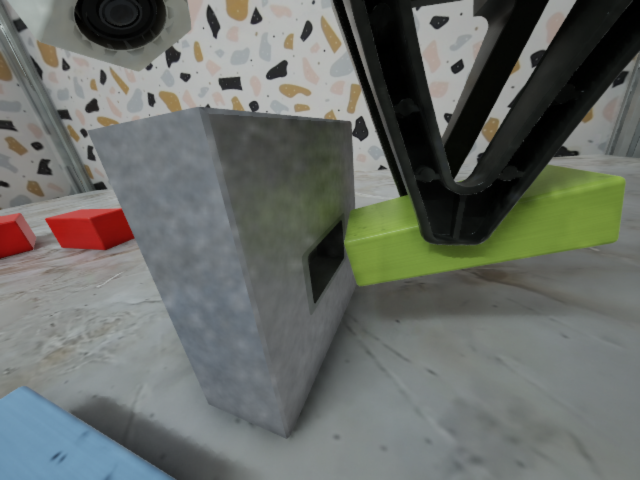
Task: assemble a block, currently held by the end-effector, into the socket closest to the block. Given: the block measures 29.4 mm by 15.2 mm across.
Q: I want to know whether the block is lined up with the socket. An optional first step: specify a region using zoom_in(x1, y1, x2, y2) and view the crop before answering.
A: zoom_in(250, 20, 640, 410)
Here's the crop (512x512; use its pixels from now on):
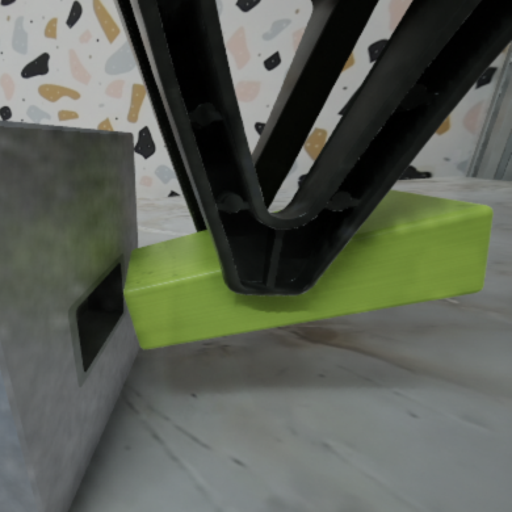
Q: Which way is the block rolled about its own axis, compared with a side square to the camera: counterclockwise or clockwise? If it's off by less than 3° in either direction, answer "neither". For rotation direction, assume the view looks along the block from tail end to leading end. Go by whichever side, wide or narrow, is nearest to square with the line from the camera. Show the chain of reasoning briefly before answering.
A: Across its leading end, its midline runs from [126, 266] to [142, 319]
Square to the camera, that would run from [127, 264] to [141, 323]
So it's rolled about 23° counterclockwise
Final answer: Counterclockwise
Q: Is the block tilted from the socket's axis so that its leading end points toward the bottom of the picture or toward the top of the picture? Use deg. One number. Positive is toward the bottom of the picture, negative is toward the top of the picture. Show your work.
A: Leading end at [134, 294]
50 mm back along its center line: [371, 240]
If it were straight, that would be at [392, 312]
The difference has a component of 73.1 px toward the top of the picture
At about 5.05 px/mm, that's 73.1 / 5.05 = 14.5 mm
Its tail end leans asin(14.5 / 50) = 17° that way, so its leading end points toward the bottom of the picture
Final answer: +17
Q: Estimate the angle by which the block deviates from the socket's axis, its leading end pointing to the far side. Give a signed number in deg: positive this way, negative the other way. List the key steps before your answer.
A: If it were straight, the block would be seen about 75° from end-on
It's seen about 81° from end-on
Its tail end leans 81 - 75 = 6° to the far side, so its leading end points to the near side
Final answer: -6
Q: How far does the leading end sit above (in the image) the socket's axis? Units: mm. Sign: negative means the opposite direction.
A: +4.8
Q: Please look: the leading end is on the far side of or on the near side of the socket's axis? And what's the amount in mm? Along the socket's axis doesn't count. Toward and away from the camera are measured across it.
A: Far side, 3.1 mm
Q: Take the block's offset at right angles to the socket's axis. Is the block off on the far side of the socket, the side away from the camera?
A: Yes
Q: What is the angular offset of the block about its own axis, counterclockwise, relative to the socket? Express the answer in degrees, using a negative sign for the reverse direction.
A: +2
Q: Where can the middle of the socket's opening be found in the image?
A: [104, 310]
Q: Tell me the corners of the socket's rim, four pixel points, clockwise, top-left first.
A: [120, 260], [124, 311], [84, 374], [75, 310]
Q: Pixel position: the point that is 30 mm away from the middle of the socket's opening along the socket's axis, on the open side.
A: [237, 323]
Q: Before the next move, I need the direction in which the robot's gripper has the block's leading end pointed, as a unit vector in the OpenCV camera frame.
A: [-0.93, 0.22, 0.28]
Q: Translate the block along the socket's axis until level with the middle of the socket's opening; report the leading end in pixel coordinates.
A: [110, 292]
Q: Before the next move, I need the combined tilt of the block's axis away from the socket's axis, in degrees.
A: 18°
